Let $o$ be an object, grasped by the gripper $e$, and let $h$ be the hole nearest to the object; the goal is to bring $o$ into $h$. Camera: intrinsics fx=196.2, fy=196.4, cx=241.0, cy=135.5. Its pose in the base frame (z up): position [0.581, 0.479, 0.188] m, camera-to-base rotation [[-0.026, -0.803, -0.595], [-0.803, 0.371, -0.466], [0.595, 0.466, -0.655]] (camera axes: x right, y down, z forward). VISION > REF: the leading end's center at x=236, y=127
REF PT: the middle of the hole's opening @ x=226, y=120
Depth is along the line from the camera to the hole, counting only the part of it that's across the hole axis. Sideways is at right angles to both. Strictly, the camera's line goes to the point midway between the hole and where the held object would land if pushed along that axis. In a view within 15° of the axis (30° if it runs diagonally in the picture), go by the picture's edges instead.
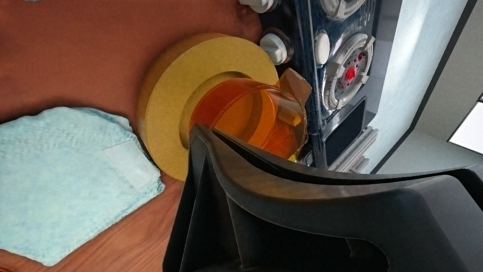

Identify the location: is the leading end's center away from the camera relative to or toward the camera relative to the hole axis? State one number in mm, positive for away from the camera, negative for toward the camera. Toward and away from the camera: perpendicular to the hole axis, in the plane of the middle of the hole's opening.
0

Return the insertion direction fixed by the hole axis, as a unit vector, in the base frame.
[0.00, 0.00, -1.00]

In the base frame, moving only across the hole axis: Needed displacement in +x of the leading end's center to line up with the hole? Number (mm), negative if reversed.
0

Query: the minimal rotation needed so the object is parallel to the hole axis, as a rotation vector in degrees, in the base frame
[6, -7, 0]

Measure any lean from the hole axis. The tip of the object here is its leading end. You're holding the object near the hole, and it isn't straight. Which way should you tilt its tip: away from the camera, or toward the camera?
toward

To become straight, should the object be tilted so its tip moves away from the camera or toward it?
It should be tilted so its tip moves toward the camera.

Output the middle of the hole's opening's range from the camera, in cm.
17.9 cm
